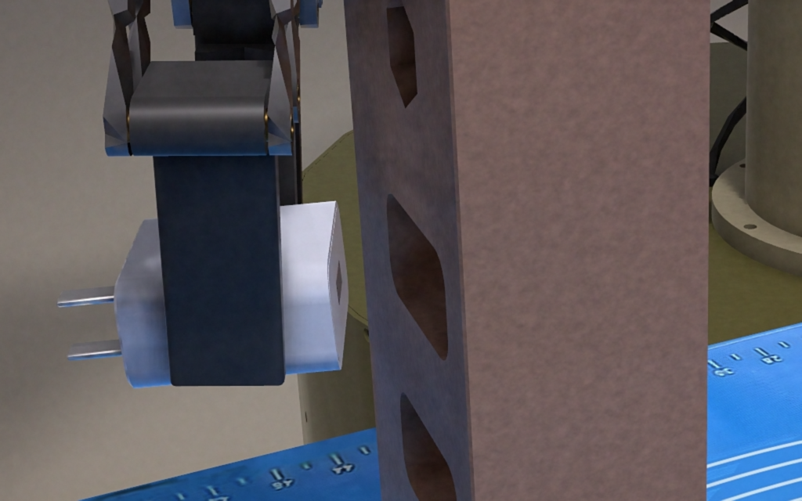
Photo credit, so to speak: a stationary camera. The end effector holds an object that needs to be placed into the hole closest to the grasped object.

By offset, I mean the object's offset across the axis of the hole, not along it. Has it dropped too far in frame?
No
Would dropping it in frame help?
Yes
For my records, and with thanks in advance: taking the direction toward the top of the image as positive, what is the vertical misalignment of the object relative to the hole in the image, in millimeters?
+0.9 mm
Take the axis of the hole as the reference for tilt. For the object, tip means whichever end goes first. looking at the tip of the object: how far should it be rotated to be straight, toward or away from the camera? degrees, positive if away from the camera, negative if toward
+15°
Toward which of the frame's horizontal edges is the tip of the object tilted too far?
Toward the bottom edge
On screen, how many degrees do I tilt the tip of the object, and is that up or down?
4°, up
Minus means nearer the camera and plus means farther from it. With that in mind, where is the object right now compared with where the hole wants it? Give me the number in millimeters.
+2.4 mm
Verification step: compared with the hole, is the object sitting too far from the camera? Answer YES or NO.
YES
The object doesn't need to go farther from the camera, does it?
No, it doesn't.
